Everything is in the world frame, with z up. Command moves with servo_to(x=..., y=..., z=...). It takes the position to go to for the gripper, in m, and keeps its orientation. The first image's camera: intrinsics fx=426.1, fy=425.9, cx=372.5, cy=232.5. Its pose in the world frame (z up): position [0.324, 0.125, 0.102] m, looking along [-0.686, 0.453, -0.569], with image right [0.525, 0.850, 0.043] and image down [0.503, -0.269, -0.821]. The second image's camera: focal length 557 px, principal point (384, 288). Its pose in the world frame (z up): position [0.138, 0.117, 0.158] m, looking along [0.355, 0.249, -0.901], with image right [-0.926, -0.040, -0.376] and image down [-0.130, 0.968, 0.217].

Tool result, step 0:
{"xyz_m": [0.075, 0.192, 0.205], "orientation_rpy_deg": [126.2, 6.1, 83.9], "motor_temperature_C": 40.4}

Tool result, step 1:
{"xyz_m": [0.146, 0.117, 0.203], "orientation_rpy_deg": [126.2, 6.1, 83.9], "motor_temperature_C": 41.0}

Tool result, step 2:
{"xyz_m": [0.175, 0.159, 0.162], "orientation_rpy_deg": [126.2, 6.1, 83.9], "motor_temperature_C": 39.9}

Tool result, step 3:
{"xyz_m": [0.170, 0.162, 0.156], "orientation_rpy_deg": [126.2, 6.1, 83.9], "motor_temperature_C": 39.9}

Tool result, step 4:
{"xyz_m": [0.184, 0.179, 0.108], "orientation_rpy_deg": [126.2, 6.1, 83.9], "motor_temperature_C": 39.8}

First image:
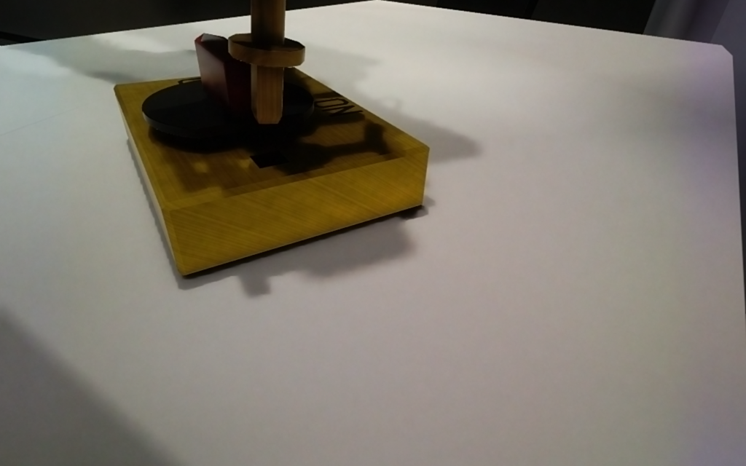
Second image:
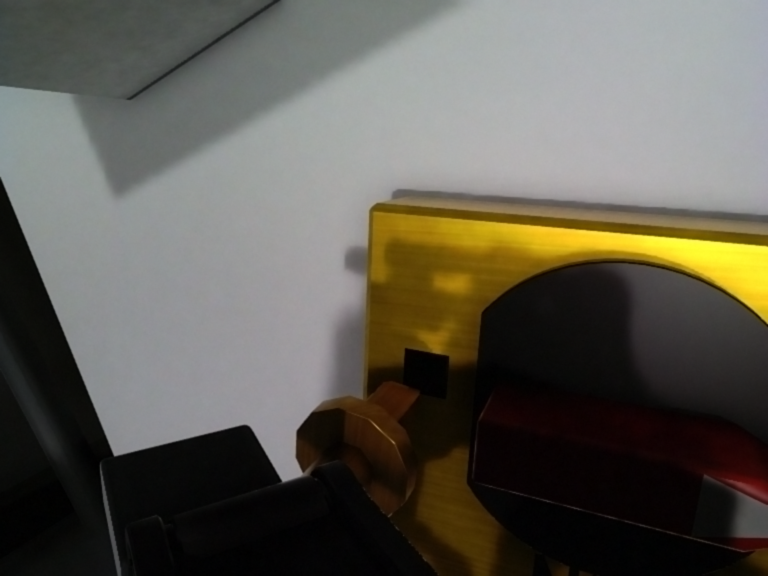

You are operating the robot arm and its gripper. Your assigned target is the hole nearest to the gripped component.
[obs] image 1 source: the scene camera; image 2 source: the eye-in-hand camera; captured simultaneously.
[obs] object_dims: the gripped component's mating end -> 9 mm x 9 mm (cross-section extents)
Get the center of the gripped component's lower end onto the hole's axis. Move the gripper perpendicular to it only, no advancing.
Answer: servo_to(x=0.184, y=0.179, z=0.108)

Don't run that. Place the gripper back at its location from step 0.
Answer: servo_to(x=0.075, y=0.192, z=0.205)
